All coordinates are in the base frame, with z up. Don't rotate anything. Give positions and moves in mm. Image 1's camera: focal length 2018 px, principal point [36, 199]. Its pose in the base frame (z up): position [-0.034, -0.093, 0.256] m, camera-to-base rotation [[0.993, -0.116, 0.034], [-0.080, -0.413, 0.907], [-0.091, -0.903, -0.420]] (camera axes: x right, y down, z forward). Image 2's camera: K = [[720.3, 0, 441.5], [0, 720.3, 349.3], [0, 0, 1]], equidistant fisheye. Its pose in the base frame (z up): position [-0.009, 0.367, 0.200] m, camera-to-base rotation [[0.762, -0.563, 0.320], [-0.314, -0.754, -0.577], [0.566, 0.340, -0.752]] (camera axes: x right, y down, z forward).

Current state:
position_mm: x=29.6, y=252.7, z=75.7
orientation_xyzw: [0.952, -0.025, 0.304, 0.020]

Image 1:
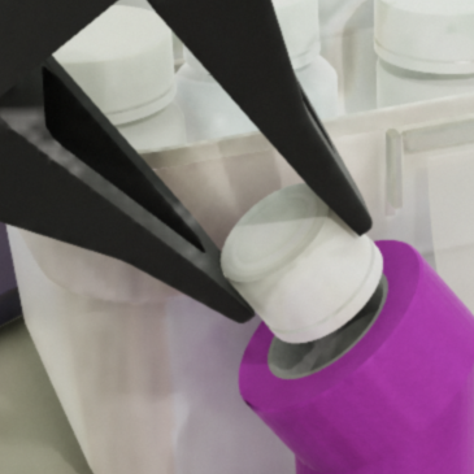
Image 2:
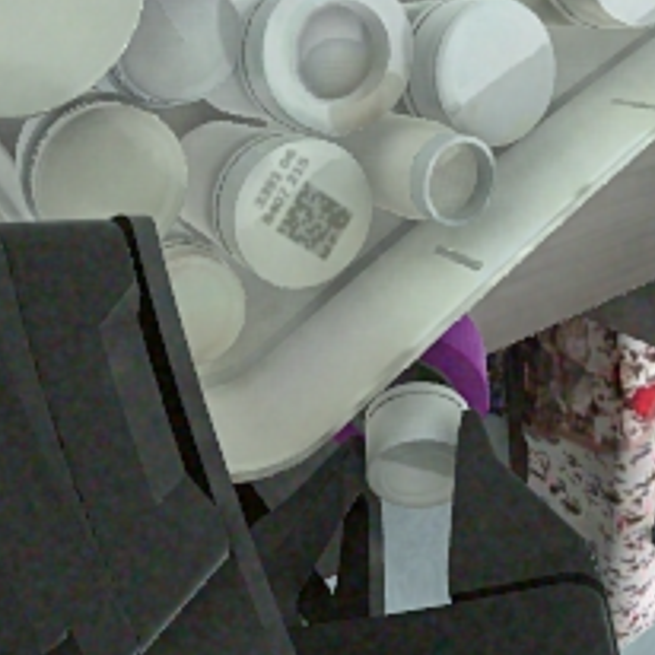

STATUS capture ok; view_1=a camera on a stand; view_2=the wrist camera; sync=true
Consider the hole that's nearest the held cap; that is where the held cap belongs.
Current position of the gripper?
x=29.6, y=252.7, z=75.7
